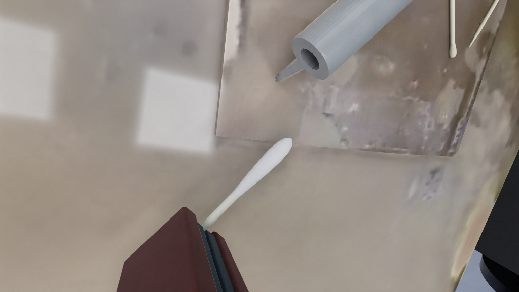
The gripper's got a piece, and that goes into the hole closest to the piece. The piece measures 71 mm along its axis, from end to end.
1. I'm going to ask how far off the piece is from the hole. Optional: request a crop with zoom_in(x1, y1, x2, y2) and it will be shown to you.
zoom_in(180, 0, 410, 230)
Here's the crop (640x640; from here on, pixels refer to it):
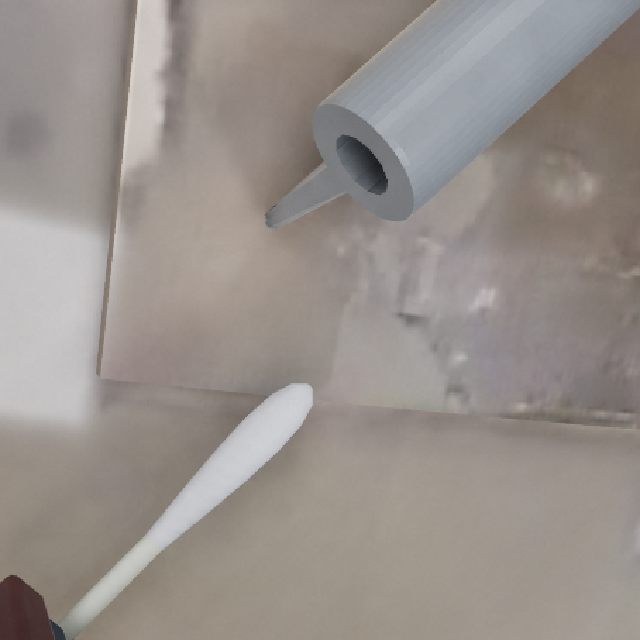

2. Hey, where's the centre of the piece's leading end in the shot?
[309, 386]

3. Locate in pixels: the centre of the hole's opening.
[361, 165]

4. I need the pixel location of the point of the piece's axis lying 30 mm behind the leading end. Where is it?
[99, 597]

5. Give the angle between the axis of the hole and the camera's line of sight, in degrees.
65°

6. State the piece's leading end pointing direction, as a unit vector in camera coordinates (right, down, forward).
[0.70, -0.69, 0.15]

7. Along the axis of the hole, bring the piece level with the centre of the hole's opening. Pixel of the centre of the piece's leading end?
[404, 298]

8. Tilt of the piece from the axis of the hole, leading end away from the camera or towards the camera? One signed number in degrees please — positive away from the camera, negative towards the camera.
4

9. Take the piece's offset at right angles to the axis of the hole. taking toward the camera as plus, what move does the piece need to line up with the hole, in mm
+13.7 mm

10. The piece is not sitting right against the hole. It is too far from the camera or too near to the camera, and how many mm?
Too far from the camera, by 13.7 mm.
